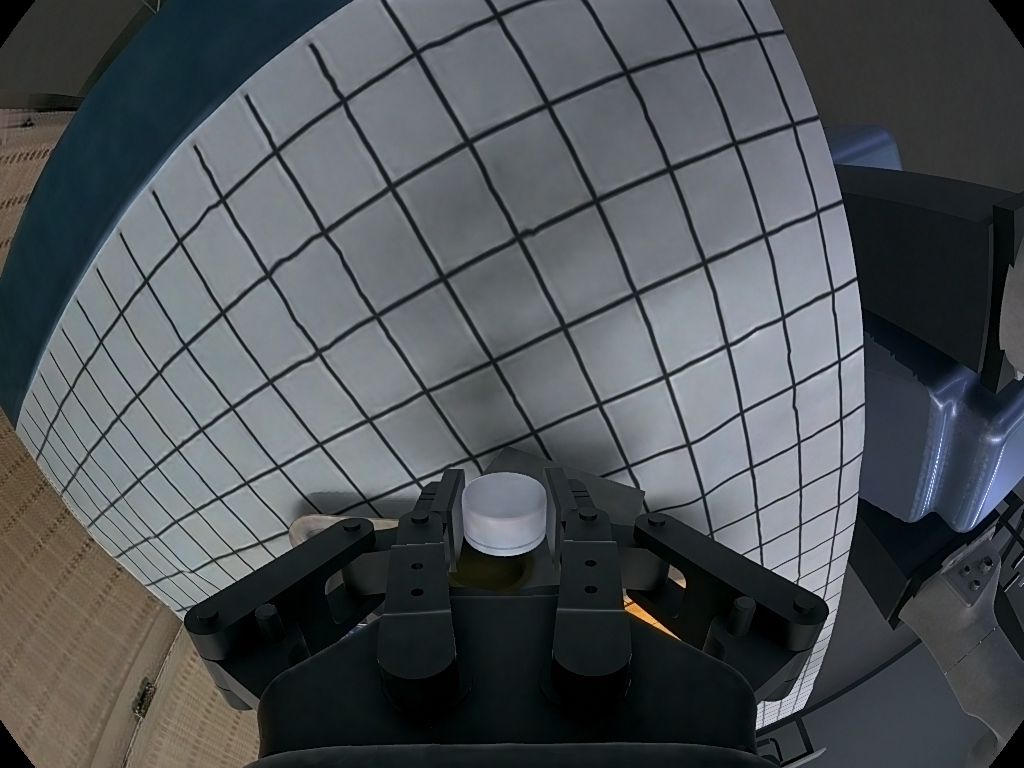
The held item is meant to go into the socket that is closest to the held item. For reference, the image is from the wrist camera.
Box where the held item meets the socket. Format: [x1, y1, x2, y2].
[390, 440, 620, 670]
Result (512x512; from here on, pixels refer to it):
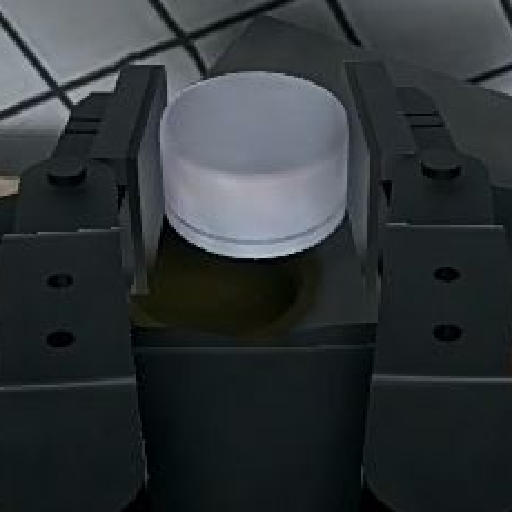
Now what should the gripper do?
Tilt the held item's back end 6.7° right and 7.8° toward the camera, pivoting on its leading end. Move the held item 6.2 mm left and 2.1 mm toward the camera. Then slide it straight in.
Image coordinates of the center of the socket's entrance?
[211, 262]
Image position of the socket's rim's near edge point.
[201, 336]
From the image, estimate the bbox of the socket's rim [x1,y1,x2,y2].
[118, 195, 304, 336]
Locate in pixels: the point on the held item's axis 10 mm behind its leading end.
[254, 151]
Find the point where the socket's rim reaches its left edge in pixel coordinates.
[119, 249]
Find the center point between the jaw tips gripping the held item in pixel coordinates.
[254, 131]
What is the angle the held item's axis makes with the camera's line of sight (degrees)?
51.5°
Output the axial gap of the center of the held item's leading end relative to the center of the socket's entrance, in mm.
15.6 mm
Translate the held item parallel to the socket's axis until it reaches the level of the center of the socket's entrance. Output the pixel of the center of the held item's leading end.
[247, 257]
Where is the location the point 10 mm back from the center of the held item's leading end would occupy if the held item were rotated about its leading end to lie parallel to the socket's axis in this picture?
[261, 156]
